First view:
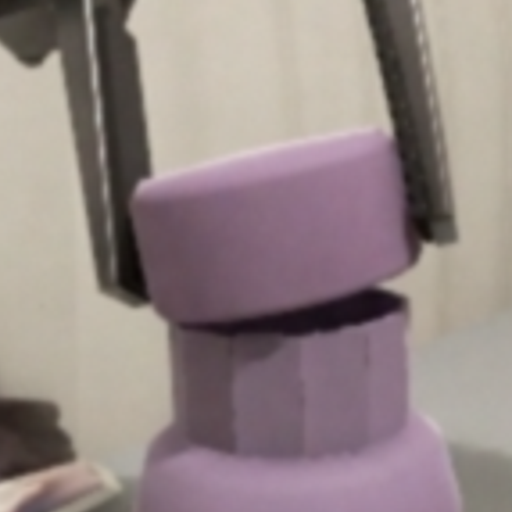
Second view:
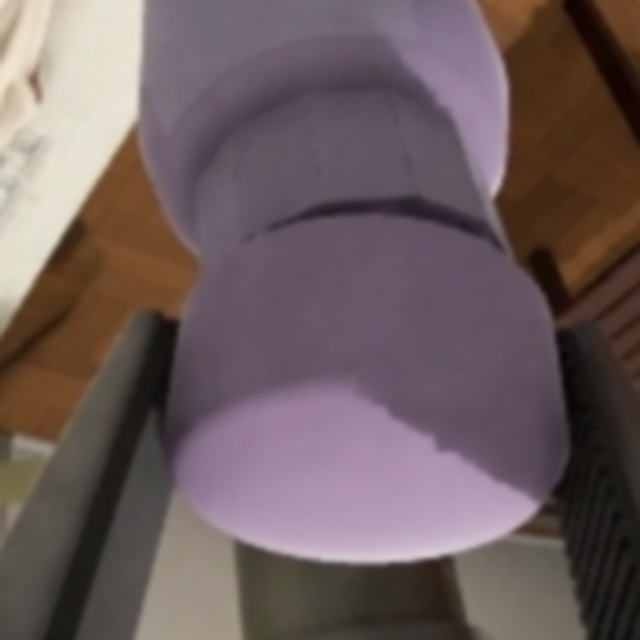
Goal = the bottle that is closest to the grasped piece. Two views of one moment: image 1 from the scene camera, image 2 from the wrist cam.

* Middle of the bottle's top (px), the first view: (289, 307)
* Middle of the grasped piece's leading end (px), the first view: (288, 284)
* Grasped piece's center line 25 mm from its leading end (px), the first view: (262, 163)
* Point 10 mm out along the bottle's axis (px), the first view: (287, 259)
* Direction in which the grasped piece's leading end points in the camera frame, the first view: [0.23, 0.97, -0.03]
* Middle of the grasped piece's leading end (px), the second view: (366, 336)
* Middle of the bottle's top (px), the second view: (360, 309)
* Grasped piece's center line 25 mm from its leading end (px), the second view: (365, 484)
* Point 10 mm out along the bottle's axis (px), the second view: (370, 362)
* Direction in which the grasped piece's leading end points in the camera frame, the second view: [0.01, -0.73, 0.68]
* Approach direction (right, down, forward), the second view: [-0.15, -0.72, 0.68]
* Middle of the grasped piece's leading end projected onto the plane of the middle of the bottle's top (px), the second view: (361, 310)
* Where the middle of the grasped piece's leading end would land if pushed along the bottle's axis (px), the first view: (289, 307)

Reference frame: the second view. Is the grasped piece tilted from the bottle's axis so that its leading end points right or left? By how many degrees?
Right, 9.0 degrees

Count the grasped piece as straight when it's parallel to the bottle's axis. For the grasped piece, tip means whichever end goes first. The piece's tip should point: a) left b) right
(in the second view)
a

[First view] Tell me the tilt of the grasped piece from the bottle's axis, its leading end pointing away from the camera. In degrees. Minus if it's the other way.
-0.7
